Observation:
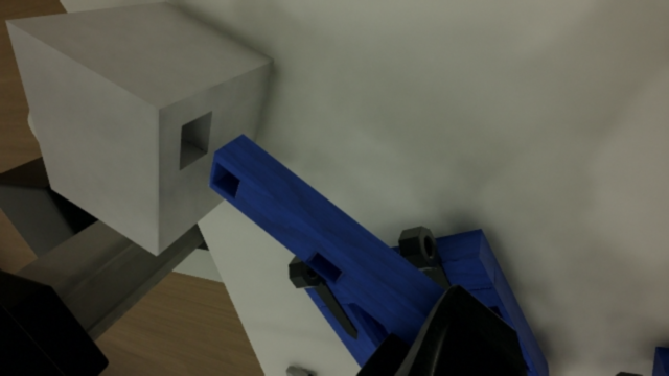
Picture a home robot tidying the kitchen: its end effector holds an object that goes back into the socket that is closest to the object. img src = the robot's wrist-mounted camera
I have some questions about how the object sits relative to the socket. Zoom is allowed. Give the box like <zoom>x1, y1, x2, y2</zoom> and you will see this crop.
<zoom>140, 40, 460, 360</zoom>
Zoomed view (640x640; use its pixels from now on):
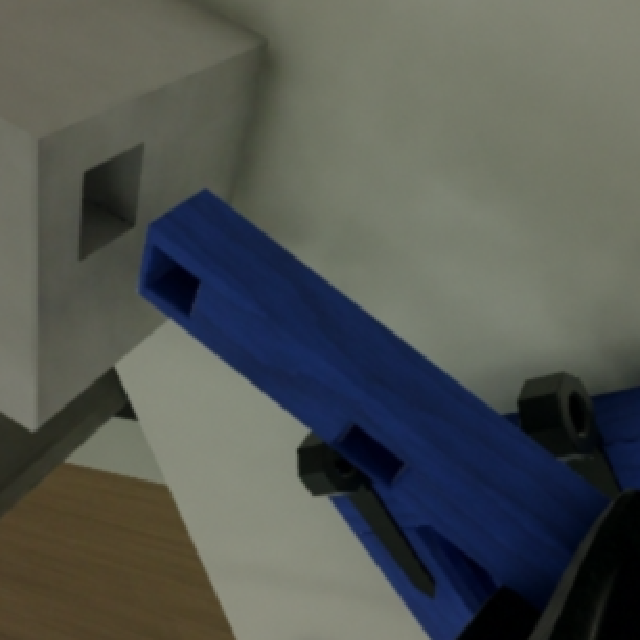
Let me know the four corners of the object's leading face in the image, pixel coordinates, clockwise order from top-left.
(147, 223), (205, 186), (188, 253), (134, 291)
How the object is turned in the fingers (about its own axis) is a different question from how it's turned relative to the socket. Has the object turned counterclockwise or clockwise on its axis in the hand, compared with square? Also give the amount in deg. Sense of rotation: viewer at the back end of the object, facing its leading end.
counterclockwise, 8 degrees
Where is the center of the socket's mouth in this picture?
(111, 202)
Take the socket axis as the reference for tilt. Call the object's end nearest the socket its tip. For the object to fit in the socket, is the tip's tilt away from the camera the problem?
No
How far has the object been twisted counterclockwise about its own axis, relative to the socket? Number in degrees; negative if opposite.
6
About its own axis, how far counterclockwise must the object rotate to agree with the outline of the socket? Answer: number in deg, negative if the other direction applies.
-6
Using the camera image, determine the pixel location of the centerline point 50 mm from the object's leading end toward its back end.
(431, 444)
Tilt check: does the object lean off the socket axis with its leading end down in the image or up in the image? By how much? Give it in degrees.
up, 8 degrees
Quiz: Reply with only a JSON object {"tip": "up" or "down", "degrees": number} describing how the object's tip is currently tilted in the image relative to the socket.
{"tip": "up", "degrees": 8}
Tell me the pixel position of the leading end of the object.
(169, 239)
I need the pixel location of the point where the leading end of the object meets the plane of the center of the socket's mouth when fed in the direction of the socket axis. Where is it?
(109, 204)
